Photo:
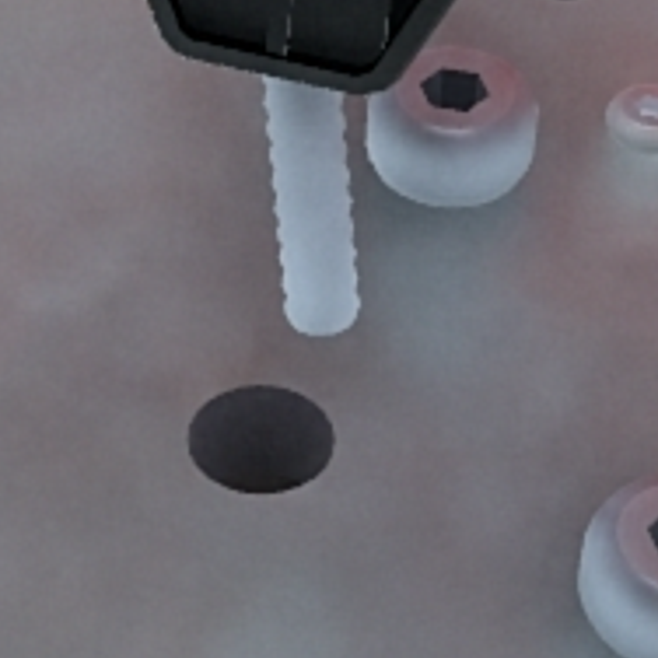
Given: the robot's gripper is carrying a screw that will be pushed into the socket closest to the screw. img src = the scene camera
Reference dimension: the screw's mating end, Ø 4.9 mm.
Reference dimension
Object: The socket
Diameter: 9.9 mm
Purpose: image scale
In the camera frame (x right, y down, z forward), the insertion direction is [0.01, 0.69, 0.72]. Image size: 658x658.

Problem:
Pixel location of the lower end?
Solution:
(323, 316)
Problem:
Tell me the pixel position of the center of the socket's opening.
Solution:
(260, 438)
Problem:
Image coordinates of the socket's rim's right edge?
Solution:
(335, 441)
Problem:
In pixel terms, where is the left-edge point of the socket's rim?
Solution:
(186, 436)
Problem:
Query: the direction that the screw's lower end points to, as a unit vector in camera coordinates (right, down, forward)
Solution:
[0.10, 0.82, 0.57]
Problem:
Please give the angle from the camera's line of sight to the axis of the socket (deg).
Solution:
42°
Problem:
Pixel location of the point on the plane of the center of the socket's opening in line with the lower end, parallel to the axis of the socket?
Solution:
(319, 405)
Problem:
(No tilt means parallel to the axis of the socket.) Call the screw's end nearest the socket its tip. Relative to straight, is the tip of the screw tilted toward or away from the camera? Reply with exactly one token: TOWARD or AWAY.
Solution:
TOWARD
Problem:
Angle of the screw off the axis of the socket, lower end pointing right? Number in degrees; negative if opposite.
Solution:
6
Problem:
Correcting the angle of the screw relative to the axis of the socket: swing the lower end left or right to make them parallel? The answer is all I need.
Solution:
Left
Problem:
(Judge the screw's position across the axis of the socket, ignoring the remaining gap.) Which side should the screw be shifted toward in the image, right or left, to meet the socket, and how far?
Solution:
Left, 3.9 mm
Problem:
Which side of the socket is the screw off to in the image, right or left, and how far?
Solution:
Right, 3.9 mm
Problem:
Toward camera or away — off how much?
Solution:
3.3 mm away from the camera.
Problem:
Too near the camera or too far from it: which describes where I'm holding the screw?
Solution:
Too far from it.
